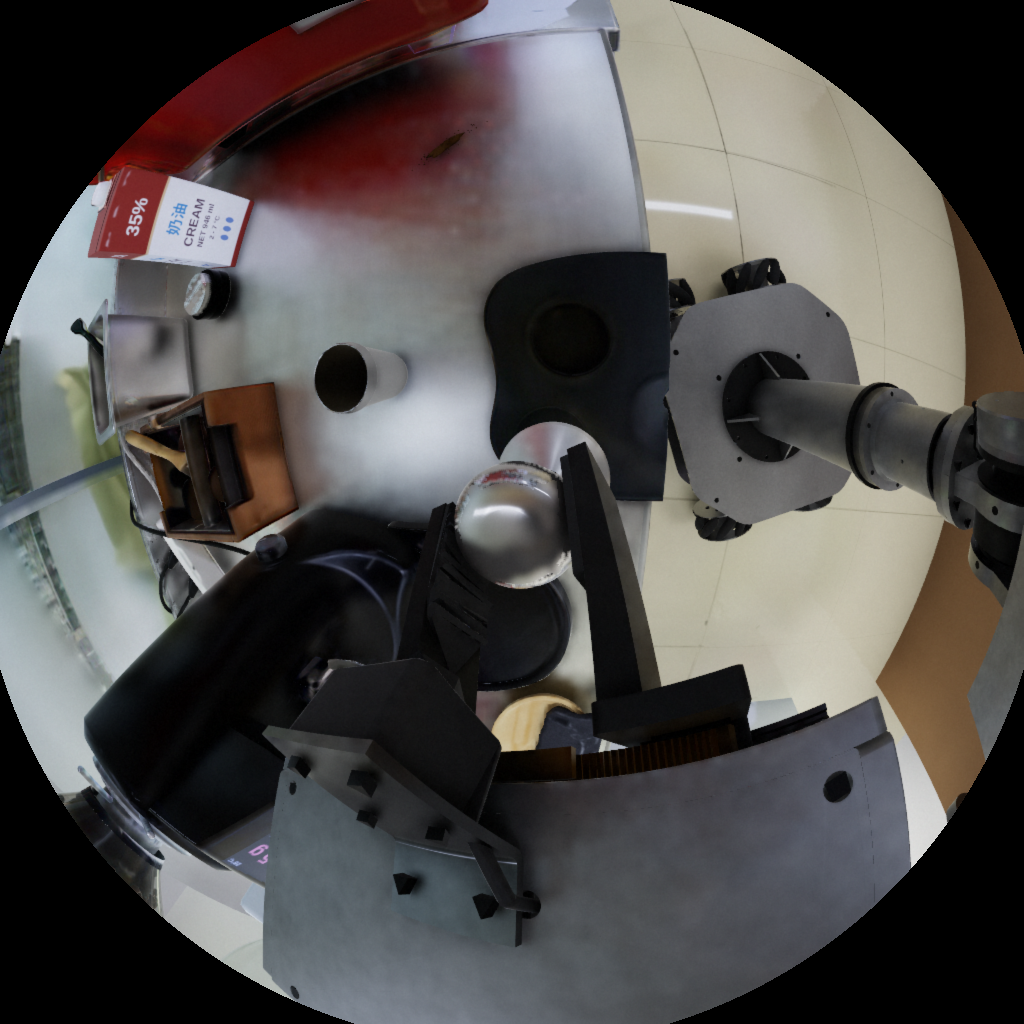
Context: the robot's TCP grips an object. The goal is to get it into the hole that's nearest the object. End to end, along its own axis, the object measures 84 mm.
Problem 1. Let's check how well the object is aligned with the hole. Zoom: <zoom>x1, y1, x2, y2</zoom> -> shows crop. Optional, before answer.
<zoom>420, 370, 680, 630</zoom>
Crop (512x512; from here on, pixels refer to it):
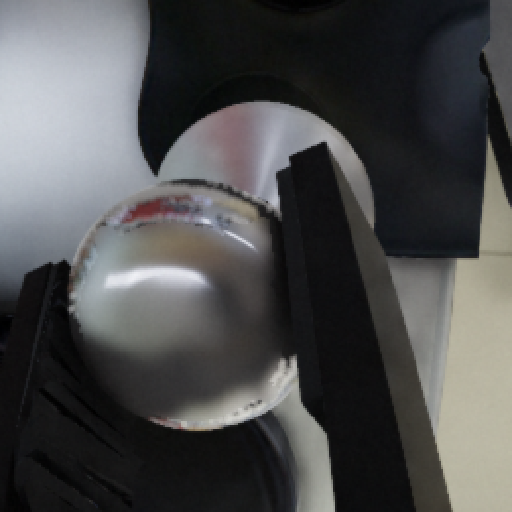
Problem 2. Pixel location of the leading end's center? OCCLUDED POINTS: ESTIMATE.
[263, 212]
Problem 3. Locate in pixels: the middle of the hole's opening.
[258, 149]
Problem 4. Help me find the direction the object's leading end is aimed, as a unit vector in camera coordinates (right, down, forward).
[0.27, -0.30, 0.91]
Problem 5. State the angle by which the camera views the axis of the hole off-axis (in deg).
12
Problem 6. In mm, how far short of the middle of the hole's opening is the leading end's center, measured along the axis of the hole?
Unclear from nearly end-on: roughly 90 to 122 mm. A side view would settle it.
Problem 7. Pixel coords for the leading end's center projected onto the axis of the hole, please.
[210, 226]
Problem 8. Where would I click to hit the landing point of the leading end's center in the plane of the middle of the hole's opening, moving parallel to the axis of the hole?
[292, 139]
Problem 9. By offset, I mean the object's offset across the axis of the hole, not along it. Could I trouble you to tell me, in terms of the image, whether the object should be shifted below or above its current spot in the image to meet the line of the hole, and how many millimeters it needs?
Below, 4.8 mm
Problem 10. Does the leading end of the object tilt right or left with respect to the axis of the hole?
Right
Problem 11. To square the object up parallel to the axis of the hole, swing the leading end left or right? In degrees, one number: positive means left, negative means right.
4
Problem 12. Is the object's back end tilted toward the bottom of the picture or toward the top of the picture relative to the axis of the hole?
Up
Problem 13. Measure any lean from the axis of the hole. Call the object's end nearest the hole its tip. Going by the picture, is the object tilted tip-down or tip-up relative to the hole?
tip-down
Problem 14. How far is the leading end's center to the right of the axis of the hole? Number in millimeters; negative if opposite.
14.2
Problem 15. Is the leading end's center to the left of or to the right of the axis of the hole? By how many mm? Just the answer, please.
14.2 mm right
